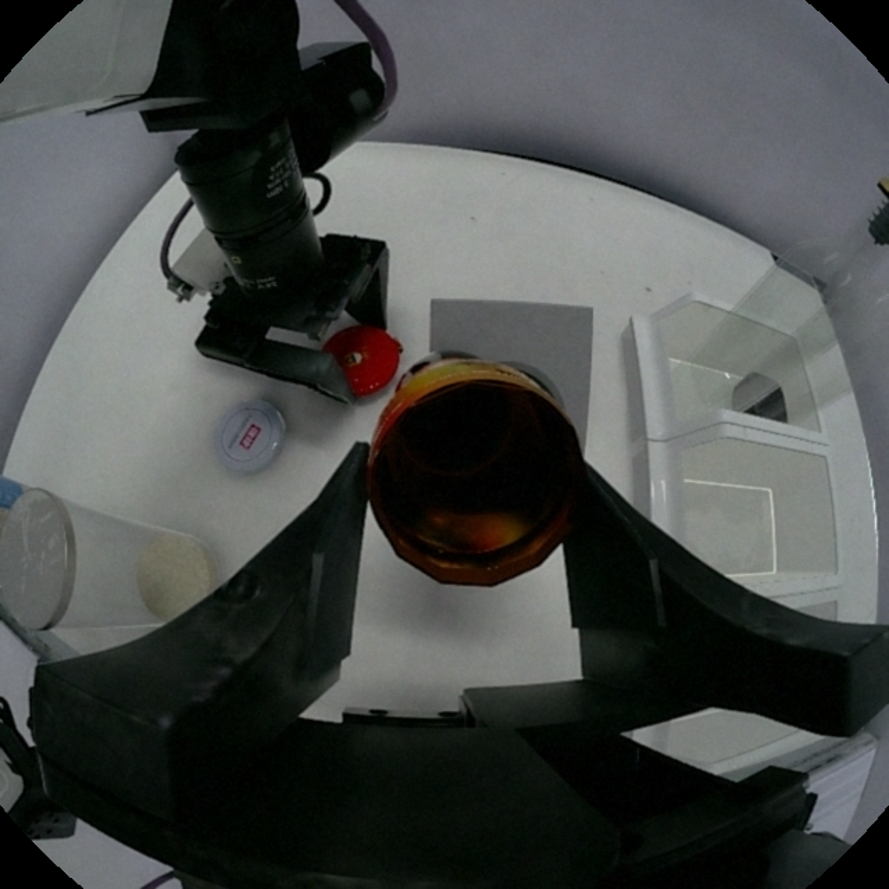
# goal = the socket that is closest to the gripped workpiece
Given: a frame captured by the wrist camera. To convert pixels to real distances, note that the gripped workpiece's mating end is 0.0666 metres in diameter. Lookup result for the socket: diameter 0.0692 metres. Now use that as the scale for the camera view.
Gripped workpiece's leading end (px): x=449, y=404
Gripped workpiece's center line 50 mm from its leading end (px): x=456, y=422
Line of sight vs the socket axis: 17°
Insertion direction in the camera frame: [-0.06, -0.26, 0.96]
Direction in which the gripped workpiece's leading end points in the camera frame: [-0.05, -0.27, 0.96]
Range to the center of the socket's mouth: 24.8 cm
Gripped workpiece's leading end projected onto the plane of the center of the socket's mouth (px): x=449, y=403
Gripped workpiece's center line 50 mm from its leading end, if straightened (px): x=456, y=420
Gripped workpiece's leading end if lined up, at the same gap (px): x=507, y=425

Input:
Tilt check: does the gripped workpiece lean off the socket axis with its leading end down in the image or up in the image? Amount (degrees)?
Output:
Up, 1°

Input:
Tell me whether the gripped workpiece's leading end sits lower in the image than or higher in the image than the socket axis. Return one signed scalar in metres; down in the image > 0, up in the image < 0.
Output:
-0.0132

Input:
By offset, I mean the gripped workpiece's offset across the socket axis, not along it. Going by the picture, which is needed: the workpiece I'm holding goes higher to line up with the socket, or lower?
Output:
lower
